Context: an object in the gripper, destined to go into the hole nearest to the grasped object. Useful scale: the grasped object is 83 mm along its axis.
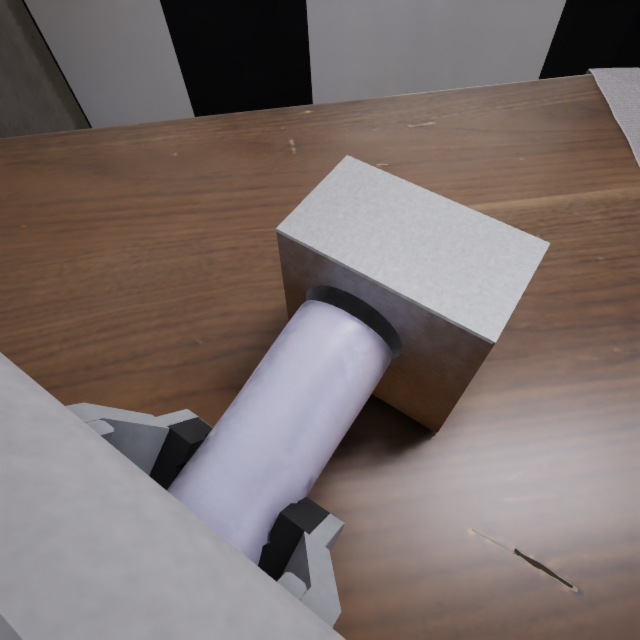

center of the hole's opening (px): [352, 323]
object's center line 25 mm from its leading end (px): [305, 392]
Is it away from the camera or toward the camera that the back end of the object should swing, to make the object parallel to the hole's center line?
toward
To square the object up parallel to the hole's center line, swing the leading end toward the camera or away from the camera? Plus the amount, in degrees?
8° away
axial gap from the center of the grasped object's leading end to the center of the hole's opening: 2.7 mm
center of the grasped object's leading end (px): [347, 329]
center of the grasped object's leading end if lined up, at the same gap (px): [347, 329]
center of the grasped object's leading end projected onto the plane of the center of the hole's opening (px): [352, 323]
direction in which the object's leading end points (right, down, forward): [0.55, -0.78, 0.30]
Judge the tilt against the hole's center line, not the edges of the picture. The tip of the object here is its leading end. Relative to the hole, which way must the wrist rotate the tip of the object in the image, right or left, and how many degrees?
Right, 3 degrees
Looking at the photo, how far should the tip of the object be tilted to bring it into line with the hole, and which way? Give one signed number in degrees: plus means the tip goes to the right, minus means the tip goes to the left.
3°
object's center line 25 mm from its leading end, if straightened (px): [304, 387]
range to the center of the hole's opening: 15.5 cm
